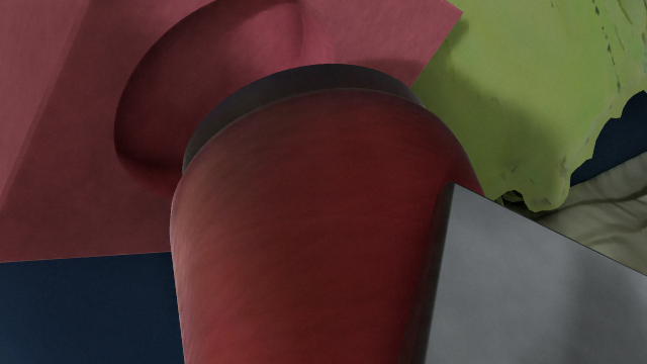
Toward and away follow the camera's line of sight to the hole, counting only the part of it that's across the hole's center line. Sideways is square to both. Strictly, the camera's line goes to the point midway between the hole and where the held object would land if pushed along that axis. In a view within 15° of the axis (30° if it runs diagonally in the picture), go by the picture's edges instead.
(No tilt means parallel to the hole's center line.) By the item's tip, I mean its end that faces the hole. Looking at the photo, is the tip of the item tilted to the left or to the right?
To the right.

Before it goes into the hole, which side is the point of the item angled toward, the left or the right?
It's angled toward the right.

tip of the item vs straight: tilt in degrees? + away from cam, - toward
+13°

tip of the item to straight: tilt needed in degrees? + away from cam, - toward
-13°

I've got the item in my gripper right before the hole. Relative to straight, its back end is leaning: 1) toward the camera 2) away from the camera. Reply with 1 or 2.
1

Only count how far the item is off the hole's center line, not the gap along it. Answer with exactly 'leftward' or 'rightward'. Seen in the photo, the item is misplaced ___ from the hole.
rightward

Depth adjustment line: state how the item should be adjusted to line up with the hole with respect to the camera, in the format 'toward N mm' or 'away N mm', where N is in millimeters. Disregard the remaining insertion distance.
away 3 mm
